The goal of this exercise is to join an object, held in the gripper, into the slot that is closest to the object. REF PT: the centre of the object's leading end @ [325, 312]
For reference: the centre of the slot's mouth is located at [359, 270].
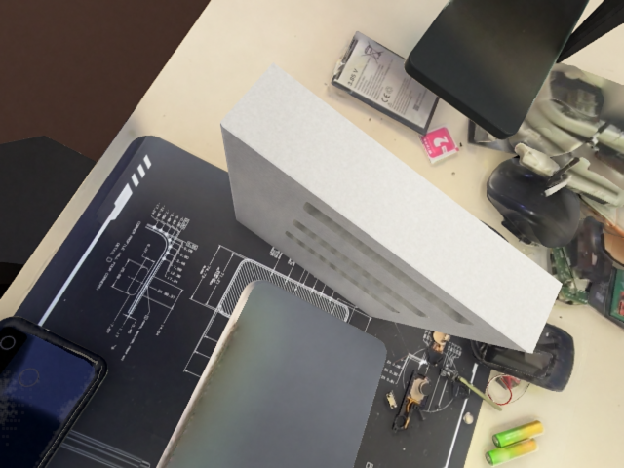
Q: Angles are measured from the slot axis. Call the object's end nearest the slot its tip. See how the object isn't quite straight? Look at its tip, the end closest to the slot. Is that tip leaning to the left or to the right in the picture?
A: Left
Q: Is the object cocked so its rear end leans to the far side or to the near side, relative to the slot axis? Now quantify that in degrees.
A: Near side, 4°
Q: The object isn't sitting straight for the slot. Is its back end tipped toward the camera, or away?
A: Toward
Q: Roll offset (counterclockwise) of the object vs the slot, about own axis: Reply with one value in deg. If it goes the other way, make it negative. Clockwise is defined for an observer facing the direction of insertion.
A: -15
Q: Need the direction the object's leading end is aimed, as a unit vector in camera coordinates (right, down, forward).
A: [0.38, -0.85, 0.35]
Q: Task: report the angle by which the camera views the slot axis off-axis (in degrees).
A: 76°
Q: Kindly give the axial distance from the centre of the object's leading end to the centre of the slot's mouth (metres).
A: 0.026 m
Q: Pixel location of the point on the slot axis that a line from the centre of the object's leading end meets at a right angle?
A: [330, 316]
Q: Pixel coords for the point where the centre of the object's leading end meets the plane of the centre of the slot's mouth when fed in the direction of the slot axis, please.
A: [355, 266]
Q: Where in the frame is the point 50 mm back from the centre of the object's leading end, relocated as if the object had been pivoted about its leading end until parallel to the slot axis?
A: [260, 413]
